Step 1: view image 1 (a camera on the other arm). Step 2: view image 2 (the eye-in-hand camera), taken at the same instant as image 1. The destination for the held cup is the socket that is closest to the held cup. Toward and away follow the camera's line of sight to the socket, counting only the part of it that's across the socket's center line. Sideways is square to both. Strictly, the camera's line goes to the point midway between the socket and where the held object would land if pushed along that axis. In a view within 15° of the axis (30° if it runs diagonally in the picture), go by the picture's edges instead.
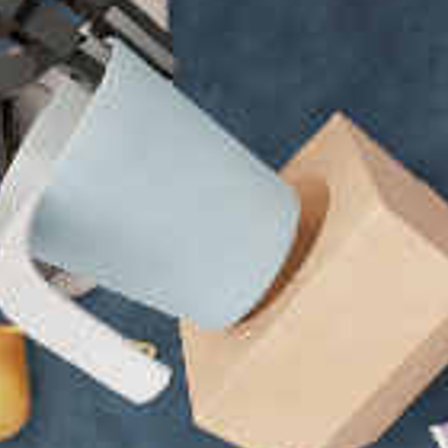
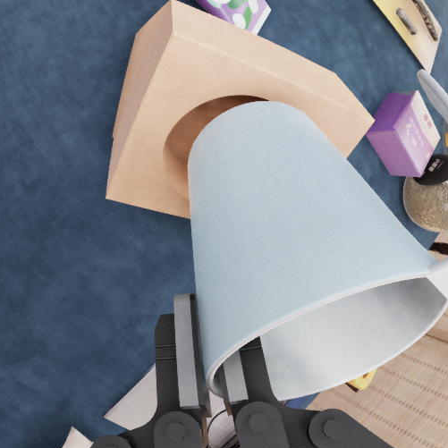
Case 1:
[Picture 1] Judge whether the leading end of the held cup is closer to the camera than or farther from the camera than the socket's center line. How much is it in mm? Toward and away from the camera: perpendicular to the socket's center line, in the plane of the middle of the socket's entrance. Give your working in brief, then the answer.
Picture 1: leading end at [248, 258], socket at [270, 247]
Picture 2: leading end at [255, 159], socket at [233, 157]
Let g be the gap along the axis, d the offset away from picture 1's camera, and s the offset downward in picture 1
s ≈ 8.4 mm
In picture 1 it looks 5.2 mm out along the axis: 0.91 g + 0.42 d = 5.2
In picture 2 it looks 3.5 mm out along the axis: 0.63 g + 0.73 d + 0.27 s = 3.5
Solving: g = 8.2 mm, d = -5.4 mm
Answer: 5.4 mm closer
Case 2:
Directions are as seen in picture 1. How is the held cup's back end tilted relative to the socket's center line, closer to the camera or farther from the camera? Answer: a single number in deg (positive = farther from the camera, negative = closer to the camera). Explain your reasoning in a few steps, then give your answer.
If it were straight, the held cup would be seen about 66° from end-on
It's seen about 65° from end-on
Its back end leans 66 - 65 = 1° closer to the camera, so its leading end points farther from the camera
Answer: -1
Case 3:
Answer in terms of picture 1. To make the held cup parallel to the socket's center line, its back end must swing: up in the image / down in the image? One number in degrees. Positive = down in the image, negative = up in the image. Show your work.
Leading end at [248, 258]
50 mm back along its center line: [154, 200]
If it were straight, that would be at [155, 195]
The difference has a component of 4.8 px down in the image
At about 2.73 px/mm, that's 4.8 / 2.73 = 1.8 mm
Its back end leans asin(1.8 / 50) = 2° that way, so its leading end points up in the image
Answer: -2
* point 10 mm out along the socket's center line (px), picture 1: [253, 235]
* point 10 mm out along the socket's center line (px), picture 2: [236, 170]
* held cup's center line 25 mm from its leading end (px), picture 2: [269, 193]
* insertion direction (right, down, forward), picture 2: [-0.20, -0.63, 0.75]
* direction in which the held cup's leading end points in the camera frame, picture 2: [-0.23, -0.60, 0.76]
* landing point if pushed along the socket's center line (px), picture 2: [251, 149]
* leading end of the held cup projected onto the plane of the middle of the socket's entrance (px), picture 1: [263, 268]
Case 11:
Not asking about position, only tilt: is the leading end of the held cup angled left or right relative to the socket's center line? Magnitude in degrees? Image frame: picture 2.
3° left
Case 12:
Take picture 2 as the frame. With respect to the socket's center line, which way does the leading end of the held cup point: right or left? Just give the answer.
left
